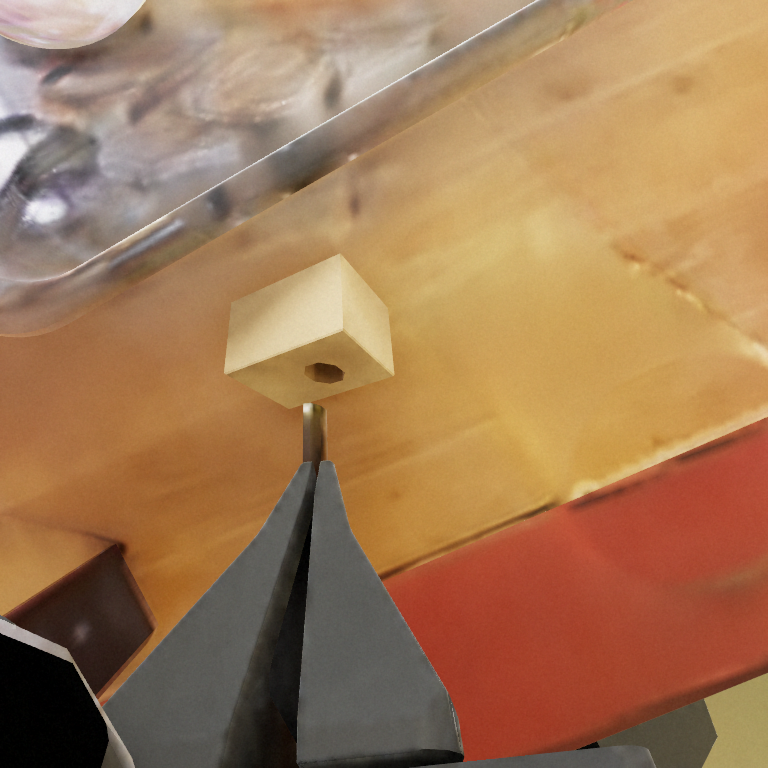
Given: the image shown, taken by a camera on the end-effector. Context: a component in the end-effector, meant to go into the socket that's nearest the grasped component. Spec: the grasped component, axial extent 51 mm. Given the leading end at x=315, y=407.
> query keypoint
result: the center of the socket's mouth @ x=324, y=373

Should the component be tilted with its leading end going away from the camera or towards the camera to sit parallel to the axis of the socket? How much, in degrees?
1° towards
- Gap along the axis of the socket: 12.3 mm
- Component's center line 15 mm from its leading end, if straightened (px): x=315, y=451
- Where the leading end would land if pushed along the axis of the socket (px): x=314, y=374
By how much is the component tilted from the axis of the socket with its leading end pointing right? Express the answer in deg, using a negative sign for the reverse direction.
0
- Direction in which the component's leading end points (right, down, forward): [-0.08, -0.87, 0.49]
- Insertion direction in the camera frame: [-0.07, -0.88, 0.47]
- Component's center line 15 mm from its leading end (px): x=315, y=450
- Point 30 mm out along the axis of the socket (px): x=325, y=458
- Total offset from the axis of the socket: 3.2 mm
